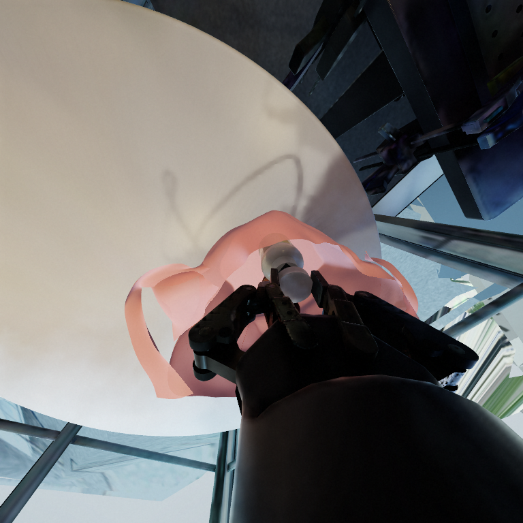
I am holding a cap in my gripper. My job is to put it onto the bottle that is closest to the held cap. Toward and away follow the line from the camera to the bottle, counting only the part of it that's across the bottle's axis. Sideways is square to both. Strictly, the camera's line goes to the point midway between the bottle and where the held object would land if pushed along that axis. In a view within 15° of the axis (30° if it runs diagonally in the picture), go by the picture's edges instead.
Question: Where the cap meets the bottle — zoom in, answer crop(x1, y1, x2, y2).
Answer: crop(250, 220, 350, 320)
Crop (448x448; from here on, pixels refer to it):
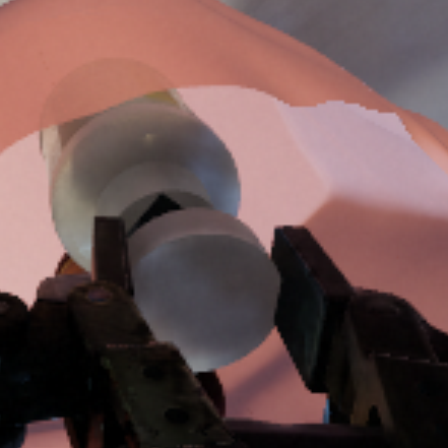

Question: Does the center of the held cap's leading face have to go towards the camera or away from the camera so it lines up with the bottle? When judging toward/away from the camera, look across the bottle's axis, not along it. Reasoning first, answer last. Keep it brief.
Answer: Leading end at (189, 278), bottle at (166, 244)
Gap along the axis ≈ 8.3 mm
Pushed straight on, it lands at (180, 261)
Its miss has a component of 21.1 px away from the camera
Scale that way ≈ 3.32 px/mm
Offset = 21.1 / 3.32 = 6.4 mm
Final answer: Towards
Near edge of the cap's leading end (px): (159, 216)
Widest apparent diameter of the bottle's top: 121 px
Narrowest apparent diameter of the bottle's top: 103 px
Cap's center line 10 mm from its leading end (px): (198, 301)
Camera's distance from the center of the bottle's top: 17.8 cm
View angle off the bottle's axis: 32°
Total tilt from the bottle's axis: 3°
